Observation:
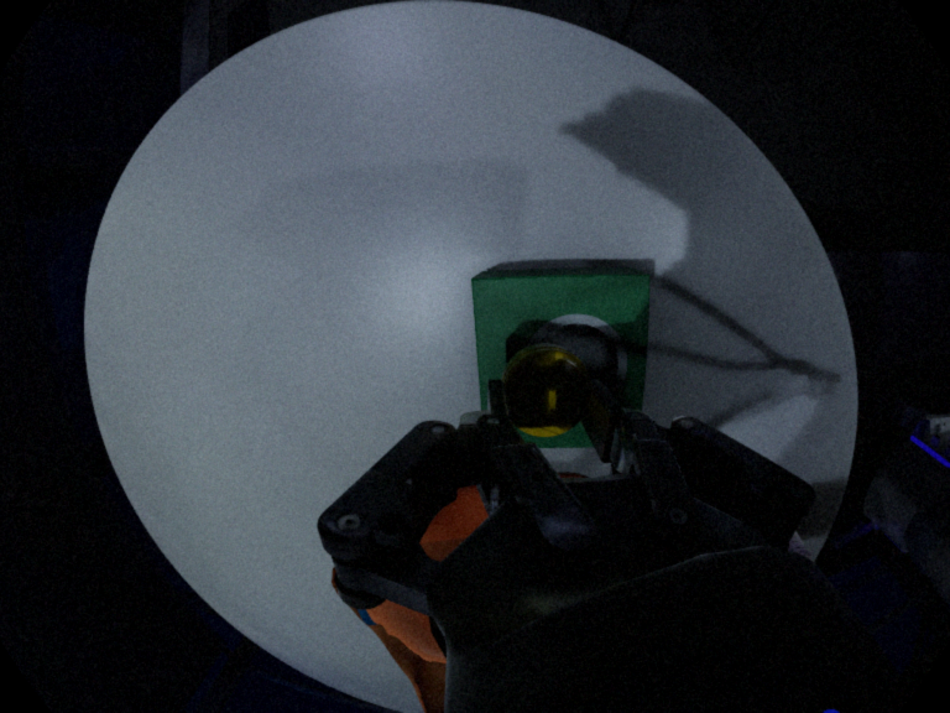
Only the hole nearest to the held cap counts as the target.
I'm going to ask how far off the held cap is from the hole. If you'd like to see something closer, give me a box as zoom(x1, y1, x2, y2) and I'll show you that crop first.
zoom(390, 260, 660, 530)
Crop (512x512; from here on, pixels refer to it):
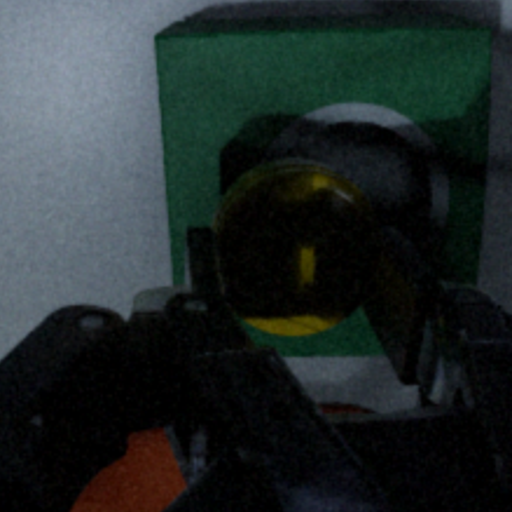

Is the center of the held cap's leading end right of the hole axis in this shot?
No

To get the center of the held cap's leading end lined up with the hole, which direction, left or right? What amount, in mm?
Right, 16.2 mm

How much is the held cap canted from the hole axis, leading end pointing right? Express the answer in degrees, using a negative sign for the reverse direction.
-9

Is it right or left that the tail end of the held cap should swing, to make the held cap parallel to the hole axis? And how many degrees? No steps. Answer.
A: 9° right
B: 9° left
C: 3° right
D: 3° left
B

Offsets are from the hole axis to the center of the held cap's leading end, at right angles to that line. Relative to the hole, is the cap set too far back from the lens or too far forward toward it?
Too far back from the lens, 4.9 mm.

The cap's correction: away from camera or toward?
Toward the camera.

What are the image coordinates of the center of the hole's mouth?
(351, 201)

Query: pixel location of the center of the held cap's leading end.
(290, 238)

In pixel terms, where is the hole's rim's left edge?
(270, 210)

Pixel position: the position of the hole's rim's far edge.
(357, 275)

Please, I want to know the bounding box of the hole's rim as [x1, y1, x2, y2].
[270, 120, 432, 276]

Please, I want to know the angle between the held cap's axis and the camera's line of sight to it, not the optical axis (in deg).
20°

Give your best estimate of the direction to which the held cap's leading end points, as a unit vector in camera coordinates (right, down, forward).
[0.03, -0.23, 0.97]

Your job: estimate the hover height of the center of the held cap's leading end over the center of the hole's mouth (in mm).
7.7 mm

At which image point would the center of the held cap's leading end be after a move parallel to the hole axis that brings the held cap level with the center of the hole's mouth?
(290, 226)

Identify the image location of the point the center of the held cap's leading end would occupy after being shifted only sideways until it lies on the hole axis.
(354, 212)
